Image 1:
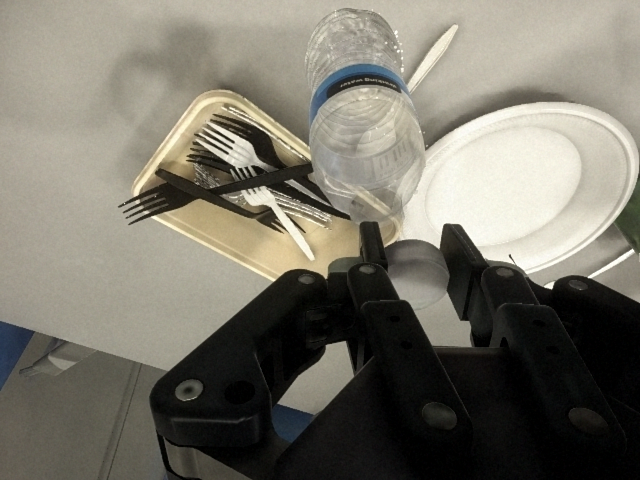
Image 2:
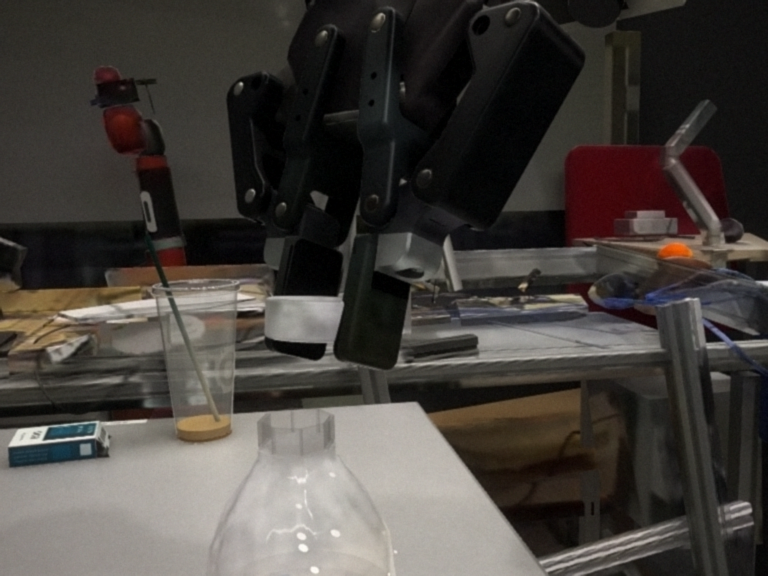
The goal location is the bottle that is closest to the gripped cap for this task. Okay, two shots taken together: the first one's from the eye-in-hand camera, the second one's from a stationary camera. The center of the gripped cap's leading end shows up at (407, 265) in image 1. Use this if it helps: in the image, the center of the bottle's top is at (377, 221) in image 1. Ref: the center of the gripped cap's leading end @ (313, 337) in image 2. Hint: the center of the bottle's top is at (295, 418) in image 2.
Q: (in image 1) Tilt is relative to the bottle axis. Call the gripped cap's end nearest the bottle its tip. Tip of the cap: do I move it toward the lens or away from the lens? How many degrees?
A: Toward the lens, 6°
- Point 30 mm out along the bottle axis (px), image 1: (385, 273)
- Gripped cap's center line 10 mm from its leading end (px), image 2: (314, 304)
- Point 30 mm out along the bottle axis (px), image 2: (292, 324)
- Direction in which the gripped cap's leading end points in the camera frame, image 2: [-0.03, 1.00, 0.03]
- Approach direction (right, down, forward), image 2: [0.02, 0.99, 0.12]
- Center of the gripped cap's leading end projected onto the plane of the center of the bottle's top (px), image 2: (316, 423)
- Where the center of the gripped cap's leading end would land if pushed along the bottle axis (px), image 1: (397, 220)
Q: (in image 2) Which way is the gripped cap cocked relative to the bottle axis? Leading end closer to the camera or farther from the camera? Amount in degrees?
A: Closer, 5°
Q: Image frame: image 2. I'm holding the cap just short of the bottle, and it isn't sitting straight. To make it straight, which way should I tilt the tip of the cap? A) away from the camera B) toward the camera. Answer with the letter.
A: A
